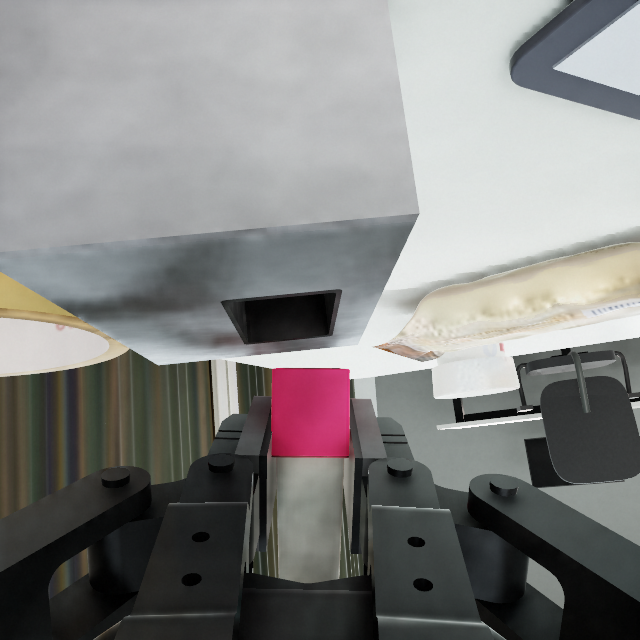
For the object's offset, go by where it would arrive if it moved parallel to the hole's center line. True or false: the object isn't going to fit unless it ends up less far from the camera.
True

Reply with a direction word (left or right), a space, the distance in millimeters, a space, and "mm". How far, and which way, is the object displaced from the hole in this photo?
right 5.0 mm

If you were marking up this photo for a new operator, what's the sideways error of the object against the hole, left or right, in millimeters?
Right, 5.0 mm

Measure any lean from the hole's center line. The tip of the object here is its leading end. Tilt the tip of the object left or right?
Left

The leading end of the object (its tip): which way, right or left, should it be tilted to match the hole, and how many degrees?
Left, 6°

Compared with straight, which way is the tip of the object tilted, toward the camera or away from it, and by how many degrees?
Toward the camera, 8°

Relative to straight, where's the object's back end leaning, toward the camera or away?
It's leaning away from the camera.

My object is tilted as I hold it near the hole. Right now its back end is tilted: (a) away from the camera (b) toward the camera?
a
